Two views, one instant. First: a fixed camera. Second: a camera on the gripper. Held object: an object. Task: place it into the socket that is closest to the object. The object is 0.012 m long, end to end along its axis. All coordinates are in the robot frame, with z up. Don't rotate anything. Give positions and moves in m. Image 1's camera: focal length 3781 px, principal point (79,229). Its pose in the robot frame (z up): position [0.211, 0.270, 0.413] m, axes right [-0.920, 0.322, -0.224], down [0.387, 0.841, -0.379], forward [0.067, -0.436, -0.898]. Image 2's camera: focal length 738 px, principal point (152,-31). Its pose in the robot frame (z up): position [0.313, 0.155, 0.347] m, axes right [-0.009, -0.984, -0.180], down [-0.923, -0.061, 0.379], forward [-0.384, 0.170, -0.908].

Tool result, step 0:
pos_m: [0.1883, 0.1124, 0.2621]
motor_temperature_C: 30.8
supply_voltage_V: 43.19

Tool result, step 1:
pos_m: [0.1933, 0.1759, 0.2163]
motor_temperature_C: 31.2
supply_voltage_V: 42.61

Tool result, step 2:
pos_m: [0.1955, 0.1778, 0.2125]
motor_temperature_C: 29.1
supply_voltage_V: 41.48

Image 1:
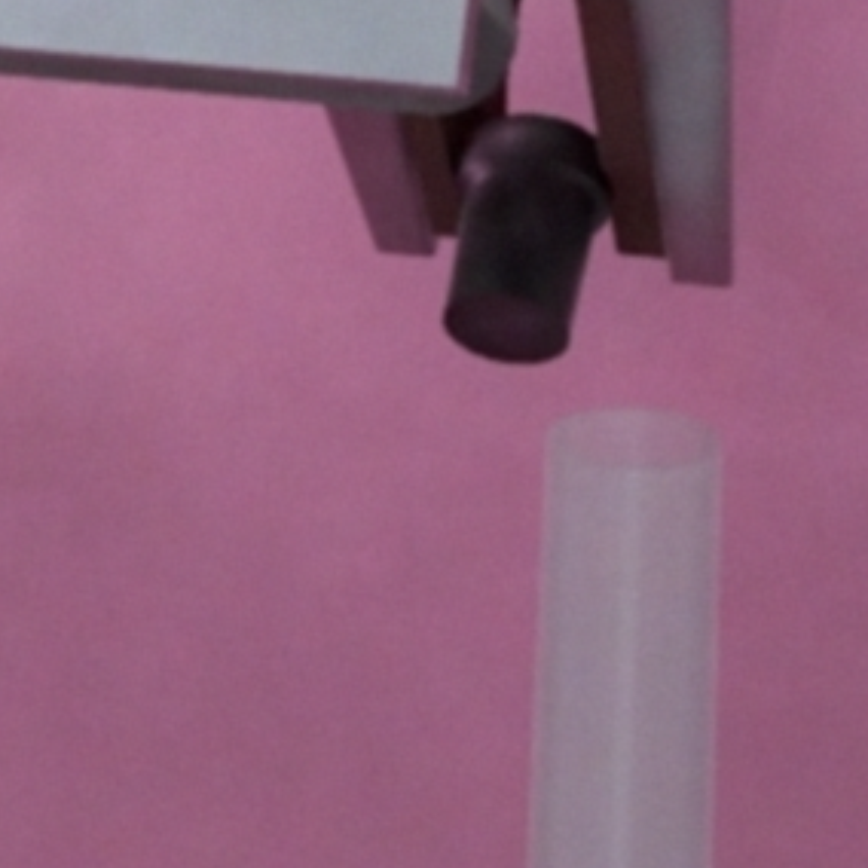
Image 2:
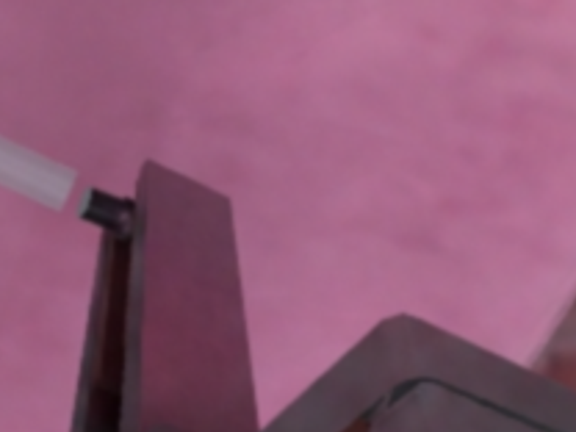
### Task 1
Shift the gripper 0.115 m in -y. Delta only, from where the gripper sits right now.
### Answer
[0.0000, -0.1150, 0.0000]
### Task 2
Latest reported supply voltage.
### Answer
41.48 V
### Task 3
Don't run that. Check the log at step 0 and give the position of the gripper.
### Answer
[0.1883, 0.1124, 0.2621]
